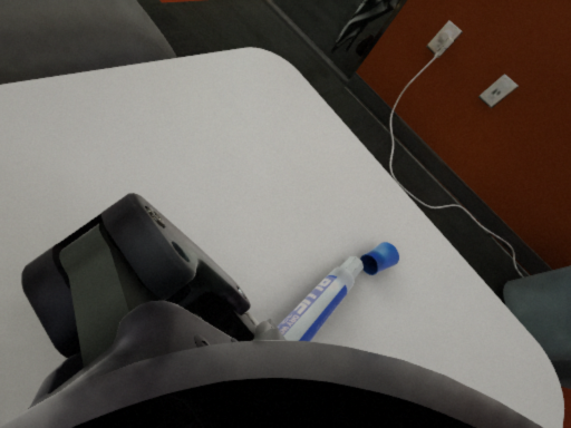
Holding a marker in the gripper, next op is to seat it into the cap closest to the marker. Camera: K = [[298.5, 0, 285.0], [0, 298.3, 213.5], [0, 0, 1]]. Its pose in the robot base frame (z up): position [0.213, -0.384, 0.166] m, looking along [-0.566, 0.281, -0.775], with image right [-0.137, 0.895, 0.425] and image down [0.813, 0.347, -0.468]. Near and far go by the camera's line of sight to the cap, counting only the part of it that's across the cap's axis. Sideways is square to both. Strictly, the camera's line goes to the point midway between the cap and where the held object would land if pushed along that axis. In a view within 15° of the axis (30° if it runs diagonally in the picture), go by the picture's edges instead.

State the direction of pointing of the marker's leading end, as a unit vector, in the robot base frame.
[-0.78, 0.61, -0.15]
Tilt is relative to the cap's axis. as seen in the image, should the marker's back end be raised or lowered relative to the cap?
it should be raised.
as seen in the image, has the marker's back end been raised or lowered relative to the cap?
it's been lowered.
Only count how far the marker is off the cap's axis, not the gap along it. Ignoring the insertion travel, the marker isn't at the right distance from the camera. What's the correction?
Bring it closer to the camera.
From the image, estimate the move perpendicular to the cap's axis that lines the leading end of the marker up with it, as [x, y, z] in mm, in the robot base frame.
[3.8, 3.1, 4.0]
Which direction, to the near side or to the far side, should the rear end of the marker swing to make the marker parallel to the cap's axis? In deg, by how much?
Far side, 9°
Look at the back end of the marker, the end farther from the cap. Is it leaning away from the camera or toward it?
Toward it
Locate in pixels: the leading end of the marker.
(354, 264)
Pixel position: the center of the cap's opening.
(368, 264)
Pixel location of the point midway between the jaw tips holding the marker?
(271, 356)
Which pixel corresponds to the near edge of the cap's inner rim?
(375, 261)
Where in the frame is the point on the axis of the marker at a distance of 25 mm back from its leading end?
(338, 282)
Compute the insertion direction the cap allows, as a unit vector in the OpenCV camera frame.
[0.78, -0.25, 0.57]
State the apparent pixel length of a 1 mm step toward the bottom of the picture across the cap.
1.5
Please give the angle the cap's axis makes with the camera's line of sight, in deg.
45°
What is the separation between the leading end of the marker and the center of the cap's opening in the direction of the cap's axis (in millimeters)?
7.6 mm
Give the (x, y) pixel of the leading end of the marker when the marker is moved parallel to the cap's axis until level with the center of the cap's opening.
(361, 260)
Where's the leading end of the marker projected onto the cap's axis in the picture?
(362, 268)
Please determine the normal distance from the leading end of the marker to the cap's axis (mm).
6.4 mm
